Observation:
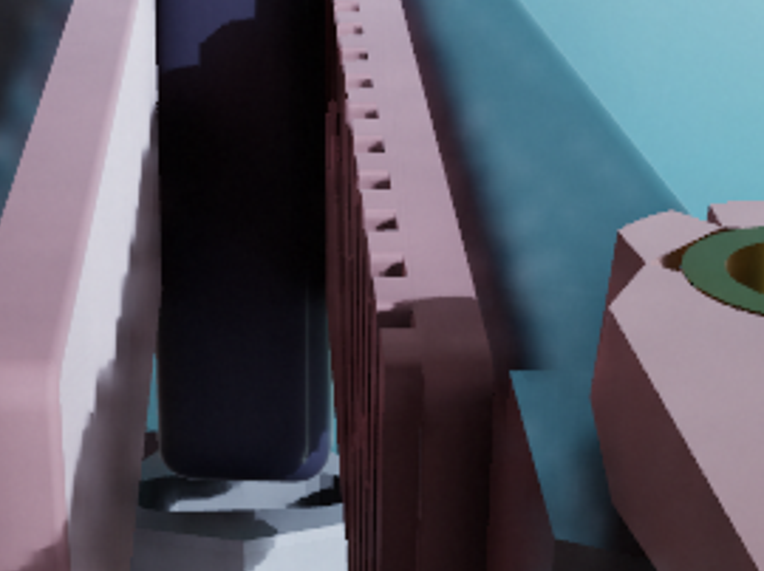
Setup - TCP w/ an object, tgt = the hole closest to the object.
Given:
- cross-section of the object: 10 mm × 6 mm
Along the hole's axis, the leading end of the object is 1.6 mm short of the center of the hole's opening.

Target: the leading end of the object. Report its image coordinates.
(246, 474)
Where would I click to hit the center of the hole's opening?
(242, 490)
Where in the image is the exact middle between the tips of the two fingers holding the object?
(241, 121)
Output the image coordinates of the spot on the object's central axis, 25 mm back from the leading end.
(241, 38)
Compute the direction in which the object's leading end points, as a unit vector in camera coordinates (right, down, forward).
[0.01, 0.96, 0.29]
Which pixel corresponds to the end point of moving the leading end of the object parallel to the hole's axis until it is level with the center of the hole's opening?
(247, 500)
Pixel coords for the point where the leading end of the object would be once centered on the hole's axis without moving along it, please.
(241, 465)
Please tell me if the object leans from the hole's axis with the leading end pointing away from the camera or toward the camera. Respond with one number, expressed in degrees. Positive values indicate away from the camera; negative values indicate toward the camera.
4.6
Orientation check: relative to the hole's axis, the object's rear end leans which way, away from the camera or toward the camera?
toward
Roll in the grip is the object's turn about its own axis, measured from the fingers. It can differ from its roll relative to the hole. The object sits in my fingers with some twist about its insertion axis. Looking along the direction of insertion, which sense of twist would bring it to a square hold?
Counterclockwise
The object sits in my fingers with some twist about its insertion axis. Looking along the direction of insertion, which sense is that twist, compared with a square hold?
Clockwise
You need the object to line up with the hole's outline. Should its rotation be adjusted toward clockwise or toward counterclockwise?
It should be adjusted toward counterclockwise.
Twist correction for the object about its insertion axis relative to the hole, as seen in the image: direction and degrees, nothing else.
counterclockwise 8.3°
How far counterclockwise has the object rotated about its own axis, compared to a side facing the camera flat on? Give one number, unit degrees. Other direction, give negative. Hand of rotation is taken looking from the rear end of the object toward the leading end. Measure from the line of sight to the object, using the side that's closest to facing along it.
-7.7
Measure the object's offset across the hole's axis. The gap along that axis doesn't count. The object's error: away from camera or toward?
Toward the camera.
